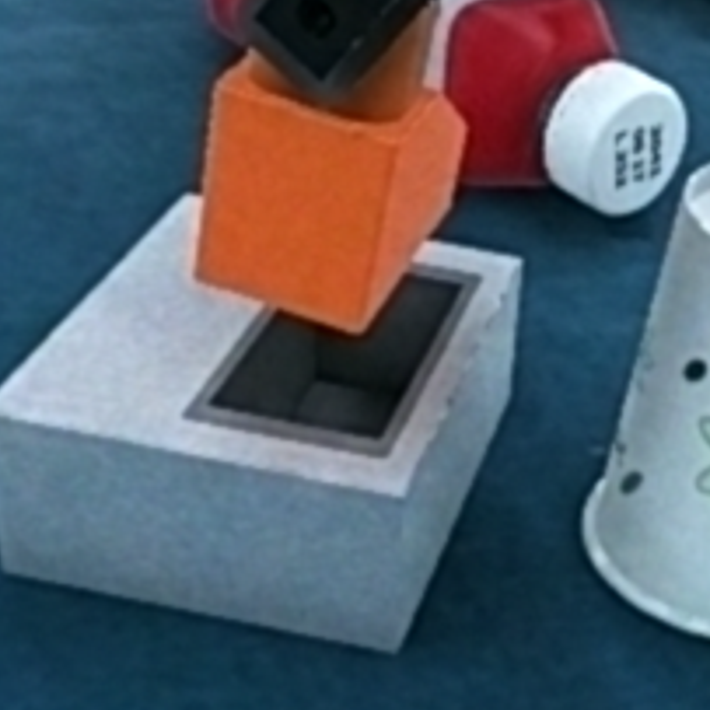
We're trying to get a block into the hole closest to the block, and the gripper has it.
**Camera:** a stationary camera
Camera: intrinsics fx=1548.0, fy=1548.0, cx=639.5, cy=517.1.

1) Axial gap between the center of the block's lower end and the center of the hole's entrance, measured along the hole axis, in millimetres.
27.9 mm
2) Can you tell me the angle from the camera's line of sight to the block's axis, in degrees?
63 degrees
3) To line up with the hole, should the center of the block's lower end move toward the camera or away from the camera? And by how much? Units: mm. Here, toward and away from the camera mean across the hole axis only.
away, 8.1 mm
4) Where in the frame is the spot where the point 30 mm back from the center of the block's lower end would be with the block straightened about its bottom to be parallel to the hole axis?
[333, 94]
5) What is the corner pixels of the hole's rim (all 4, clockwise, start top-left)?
[316, 255], [465, 284], [380, 440], [205, 405]
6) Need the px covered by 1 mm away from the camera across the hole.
2.4
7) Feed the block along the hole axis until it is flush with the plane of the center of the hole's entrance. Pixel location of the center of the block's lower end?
[330, 359]
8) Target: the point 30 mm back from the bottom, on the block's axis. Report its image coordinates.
[357, 97]
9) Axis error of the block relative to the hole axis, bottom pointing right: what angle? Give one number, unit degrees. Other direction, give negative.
-8
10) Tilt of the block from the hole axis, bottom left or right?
left
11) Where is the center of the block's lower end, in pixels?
[331, 239]
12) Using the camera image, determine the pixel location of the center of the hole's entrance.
[345, 340]
